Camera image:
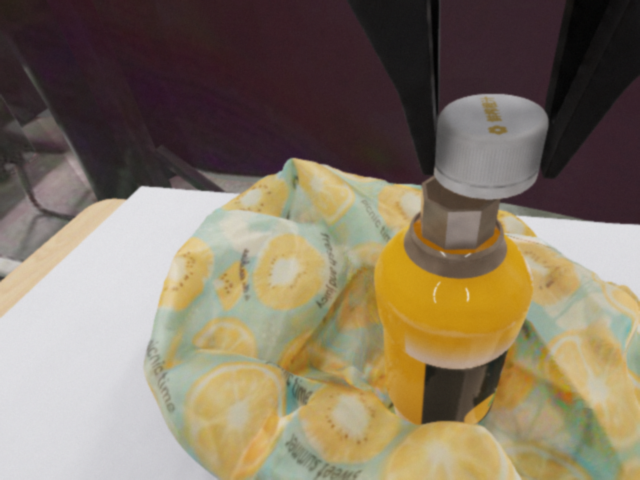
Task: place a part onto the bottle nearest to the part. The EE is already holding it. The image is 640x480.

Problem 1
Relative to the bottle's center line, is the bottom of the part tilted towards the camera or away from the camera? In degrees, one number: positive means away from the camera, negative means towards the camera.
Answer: 1
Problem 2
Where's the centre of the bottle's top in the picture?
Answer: (459, 189)
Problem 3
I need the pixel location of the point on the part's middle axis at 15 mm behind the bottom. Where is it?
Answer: (490, 127)
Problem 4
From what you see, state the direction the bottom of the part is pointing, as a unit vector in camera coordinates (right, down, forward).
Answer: [0.13, 0.74, 0.66]
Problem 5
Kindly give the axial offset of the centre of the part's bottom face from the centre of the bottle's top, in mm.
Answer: 7.3 mm
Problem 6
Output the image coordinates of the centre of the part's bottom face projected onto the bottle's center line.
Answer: (461, 171)
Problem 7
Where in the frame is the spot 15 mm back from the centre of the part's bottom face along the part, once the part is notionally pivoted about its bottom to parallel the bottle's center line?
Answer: (489, 126)
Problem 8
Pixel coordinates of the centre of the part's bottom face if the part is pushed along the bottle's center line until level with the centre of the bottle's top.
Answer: (480, 189)
